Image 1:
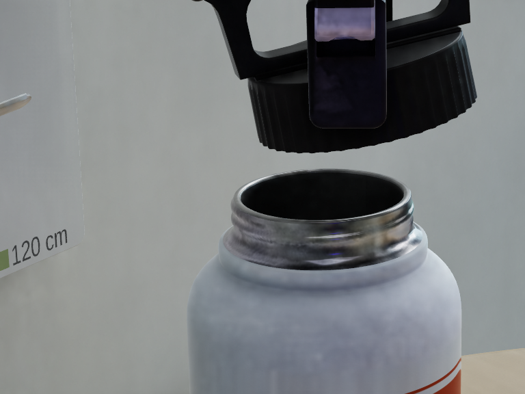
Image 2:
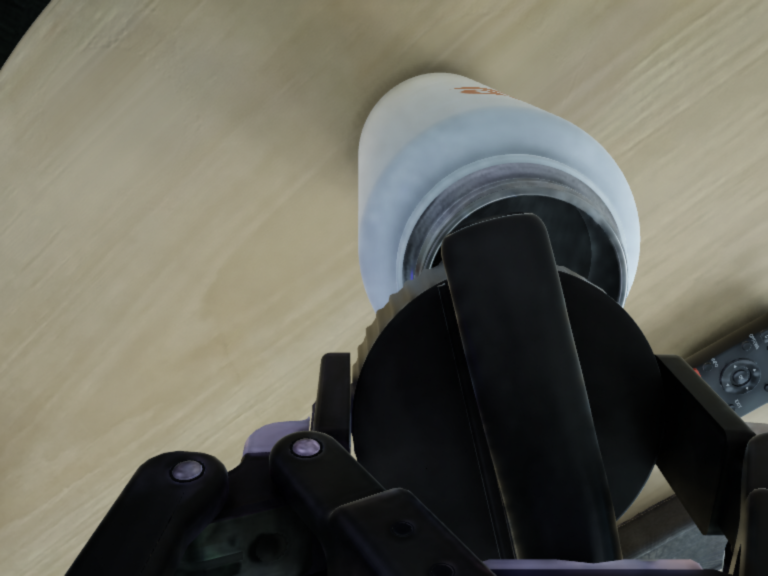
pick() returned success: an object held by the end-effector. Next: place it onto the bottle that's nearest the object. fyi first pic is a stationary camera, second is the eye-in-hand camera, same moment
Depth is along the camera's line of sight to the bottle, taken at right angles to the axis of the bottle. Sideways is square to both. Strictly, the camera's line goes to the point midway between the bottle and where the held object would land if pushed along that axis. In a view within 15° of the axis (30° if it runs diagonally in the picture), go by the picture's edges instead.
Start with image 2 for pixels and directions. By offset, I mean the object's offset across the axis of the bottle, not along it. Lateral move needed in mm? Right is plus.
19 mm

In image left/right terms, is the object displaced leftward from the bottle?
Yes

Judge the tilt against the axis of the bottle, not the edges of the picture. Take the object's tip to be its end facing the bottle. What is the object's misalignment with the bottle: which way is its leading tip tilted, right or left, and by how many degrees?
Left, 4 degrees

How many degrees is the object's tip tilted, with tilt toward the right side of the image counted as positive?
-4°

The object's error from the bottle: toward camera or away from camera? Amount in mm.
Away from camera, 8 mm.

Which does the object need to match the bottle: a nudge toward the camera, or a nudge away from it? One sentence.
It needs a nudge toward the camera.

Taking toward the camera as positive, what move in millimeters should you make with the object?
8 mm

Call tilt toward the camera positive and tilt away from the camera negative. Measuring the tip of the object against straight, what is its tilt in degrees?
-9°
